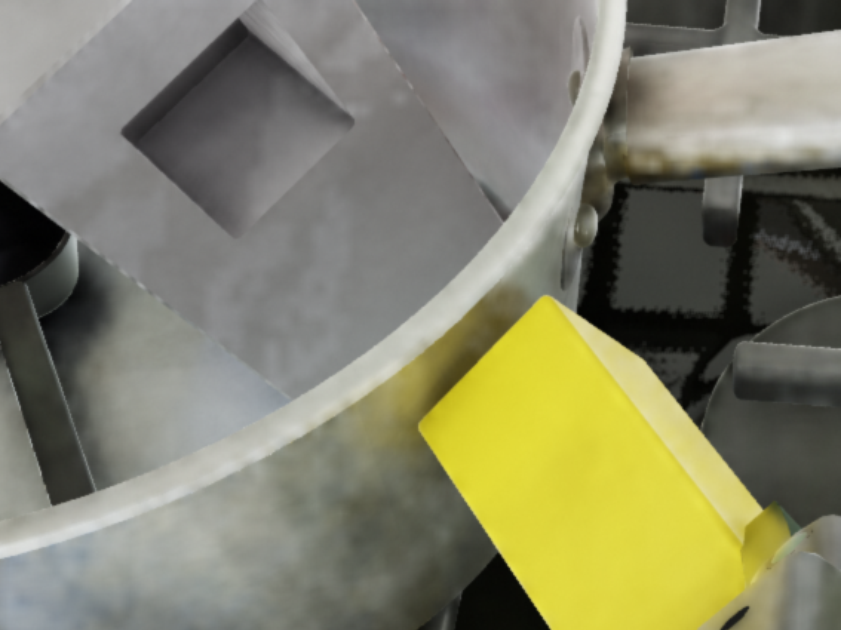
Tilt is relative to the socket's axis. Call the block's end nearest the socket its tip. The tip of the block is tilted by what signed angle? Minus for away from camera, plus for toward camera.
-6°
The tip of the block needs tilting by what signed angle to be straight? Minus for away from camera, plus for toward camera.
+6°
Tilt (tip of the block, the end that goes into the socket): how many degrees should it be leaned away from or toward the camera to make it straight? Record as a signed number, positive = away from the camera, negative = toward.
-6°
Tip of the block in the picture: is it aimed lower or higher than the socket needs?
higher
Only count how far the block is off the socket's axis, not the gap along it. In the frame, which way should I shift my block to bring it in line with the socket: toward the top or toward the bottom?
top
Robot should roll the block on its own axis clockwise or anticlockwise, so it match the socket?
clockwise
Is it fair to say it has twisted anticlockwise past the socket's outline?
Yes
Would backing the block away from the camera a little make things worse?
Yes
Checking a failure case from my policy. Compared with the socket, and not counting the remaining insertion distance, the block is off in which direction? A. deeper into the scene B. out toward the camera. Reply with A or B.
A
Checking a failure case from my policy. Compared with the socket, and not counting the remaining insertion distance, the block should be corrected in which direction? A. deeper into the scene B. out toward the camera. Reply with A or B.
B
